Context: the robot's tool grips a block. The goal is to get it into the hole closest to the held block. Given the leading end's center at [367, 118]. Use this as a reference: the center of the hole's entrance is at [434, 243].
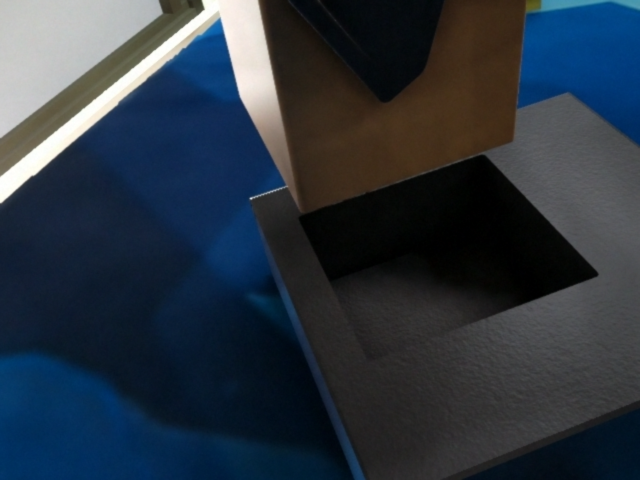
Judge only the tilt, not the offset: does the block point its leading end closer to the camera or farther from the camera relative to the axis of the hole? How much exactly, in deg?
4° farther

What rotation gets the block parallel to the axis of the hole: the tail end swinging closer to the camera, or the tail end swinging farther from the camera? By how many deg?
4° farther

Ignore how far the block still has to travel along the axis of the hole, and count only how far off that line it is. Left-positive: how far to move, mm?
-14.4 mm

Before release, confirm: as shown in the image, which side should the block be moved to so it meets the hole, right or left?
Right

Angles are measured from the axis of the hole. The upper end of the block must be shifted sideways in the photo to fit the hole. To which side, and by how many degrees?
Left, 3°

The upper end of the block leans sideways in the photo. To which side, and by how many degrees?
Right, 3°

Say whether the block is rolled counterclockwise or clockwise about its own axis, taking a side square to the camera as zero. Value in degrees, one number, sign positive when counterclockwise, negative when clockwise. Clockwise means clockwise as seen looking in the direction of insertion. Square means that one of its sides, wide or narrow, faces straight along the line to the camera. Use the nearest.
20

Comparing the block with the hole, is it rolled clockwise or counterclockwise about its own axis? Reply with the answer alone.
counterclockwise

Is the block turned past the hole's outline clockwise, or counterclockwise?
counterclockwise

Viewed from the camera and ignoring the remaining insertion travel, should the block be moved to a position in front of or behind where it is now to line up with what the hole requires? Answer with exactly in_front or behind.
in_front

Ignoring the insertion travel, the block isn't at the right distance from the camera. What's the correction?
Bring it closer to the camera.

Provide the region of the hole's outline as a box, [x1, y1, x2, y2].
[297, 153, 600, 361]

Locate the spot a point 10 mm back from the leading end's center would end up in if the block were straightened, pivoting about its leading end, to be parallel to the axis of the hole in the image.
[362, 87]

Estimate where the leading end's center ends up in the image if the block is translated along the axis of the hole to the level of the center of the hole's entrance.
[377, 191]

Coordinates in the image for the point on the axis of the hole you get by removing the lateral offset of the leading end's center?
[427, 166]
